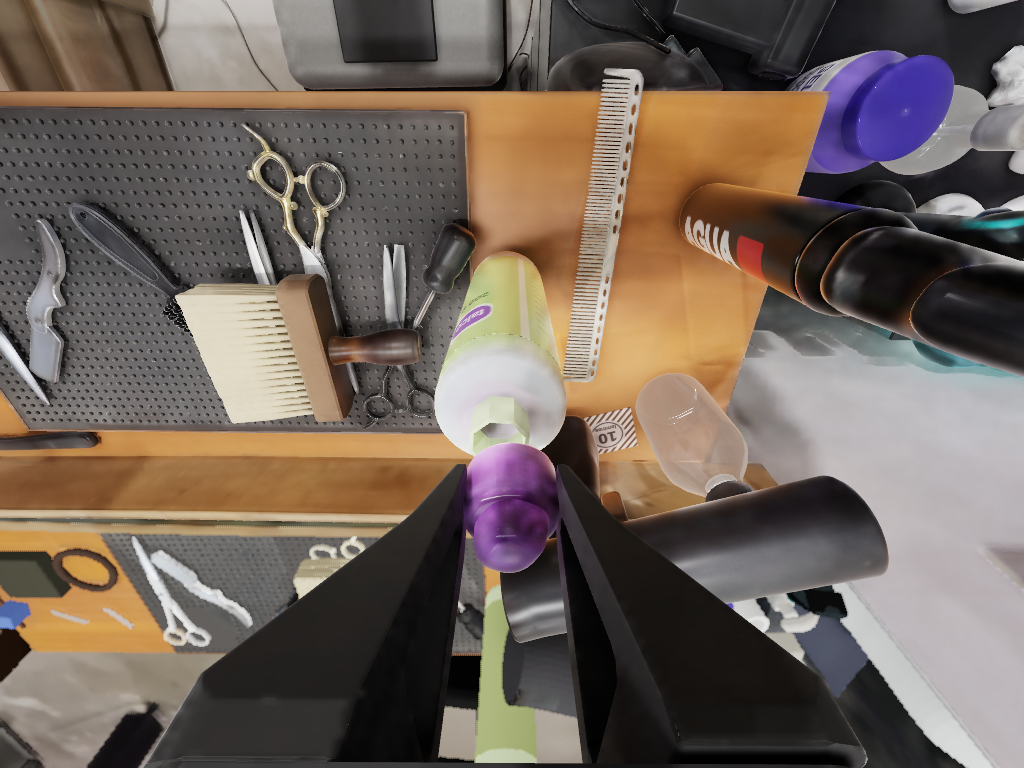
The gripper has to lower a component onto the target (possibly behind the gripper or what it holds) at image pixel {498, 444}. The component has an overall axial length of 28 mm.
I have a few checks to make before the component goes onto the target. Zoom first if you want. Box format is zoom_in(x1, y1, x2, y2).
zoom_in(360, 350, 610, 600)
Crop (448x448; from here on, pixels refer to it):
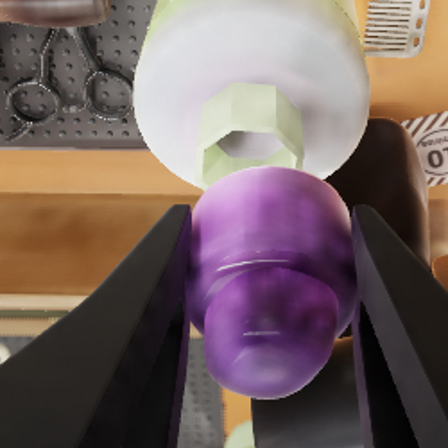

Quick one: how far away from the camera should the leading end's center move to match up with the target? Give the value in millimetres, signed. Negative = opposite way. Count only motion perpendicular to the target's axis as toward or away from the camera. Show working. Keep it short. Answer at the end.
Leading end at (270, 222), target at (248, 169)
Gap along the axis ≈ 16.7 mm
Pushed straight on, it lands at (270, 162)
Its miss has a component of 7.7 px nearer to the camera
Scale that way ≈ 4.07 px/mm
Offset = 7.7 / 4.07 = 1.9 mm
=> +1.9

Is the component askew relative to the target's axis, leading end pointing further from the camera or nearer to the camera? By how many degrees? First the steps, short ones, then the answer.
If it were straight, the component would be seen about 43° from end-on
It's seen about 46° from end-on
Its back end leans 46 - 43 = 3° further from the camera, so its leading end points nearer to the camera
=> nearer, 3°
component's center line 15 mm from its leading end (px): (271, 293)
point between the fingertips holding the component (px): (271, 233)
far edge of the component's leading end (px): (267, 275)
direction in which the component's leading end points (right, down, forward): [-0.01, -0.55, 0.83]
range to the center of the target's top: 14.2 cm
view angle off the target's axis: 39°
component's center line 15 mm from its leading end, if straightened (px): (269, 289)
